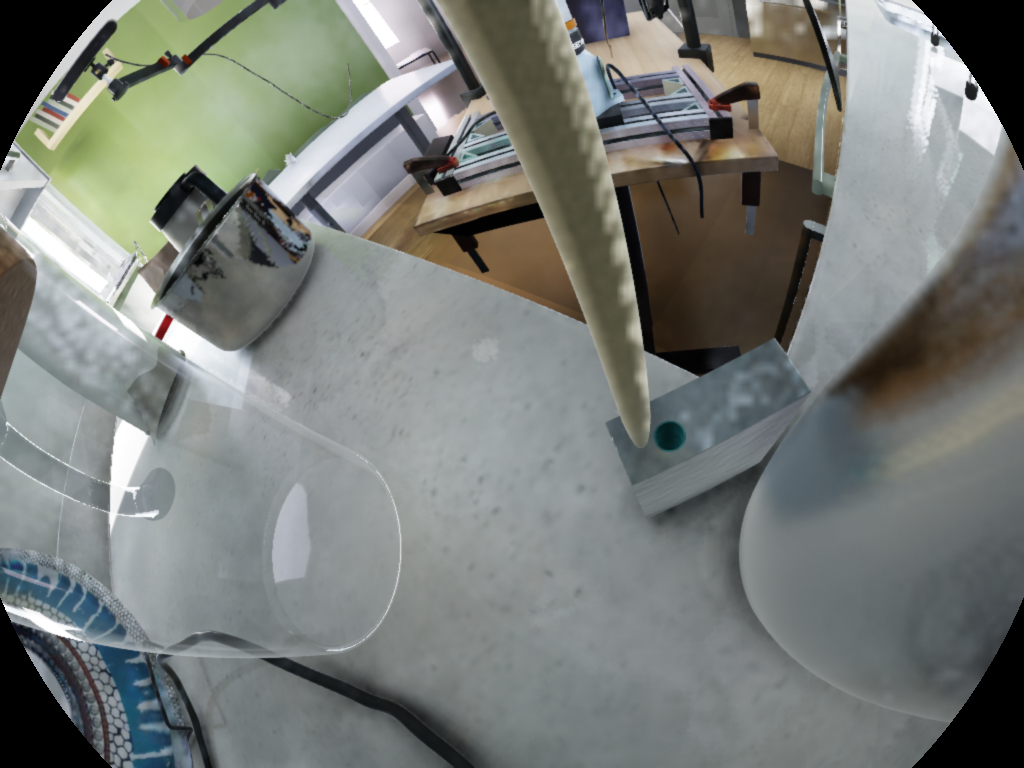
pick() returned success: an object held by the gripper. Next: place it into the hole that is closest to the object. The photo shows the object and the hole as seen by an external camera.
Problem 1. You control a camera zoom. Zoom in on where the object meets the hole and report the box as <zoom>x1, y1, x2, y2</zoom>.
<zoom>550, 380, 690, 520</zoom>
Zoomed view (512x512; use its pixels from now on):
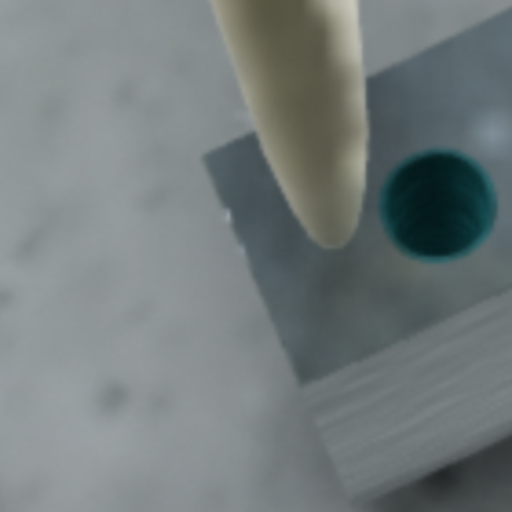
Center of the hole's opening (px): [438, 204]
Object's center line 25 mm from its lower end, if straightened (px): [287, 44]
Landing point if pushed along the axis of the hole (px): [336, 245]
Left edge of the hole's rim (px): [384, 212]
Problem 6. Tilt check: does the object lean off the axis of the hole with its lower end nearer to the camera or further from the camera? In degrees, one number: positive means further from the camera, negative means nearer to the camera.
+1
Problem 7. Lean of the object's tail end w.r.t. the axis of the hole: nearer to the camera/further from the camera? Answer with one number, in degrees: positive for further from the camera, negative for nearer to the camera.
-1
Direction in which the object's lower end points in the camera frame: [0.36, 0.43, 0.83]
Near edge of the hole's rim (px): [444, 257]
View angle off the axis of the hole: 19°
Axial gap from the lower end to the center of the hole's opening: 0.30 cm
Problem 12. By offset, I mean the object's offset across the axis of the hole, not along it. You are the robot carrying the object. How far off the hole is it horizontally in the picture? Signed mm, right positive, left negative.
-6.3 mm
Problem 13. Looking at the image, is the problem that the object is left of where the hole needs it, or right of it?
It's left of it.
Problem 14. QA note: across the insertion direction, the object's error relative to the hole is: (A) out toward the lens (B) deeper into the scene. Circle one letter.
A
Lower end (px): [333, 230]
